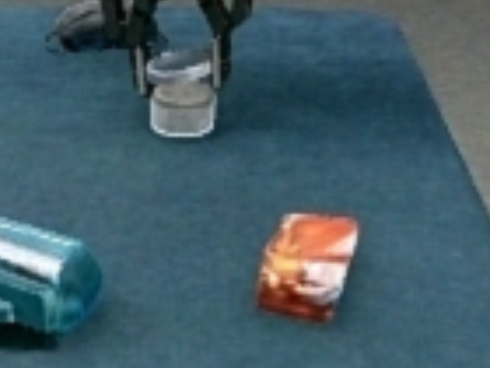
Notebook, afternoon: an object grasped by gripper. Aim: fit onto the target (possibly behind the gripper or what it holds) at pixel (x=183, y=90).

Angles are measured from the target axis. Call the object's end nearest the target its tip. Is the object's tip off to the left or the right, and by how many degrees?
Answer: The right, 9.5°
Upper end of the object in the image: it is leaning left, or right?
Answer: left
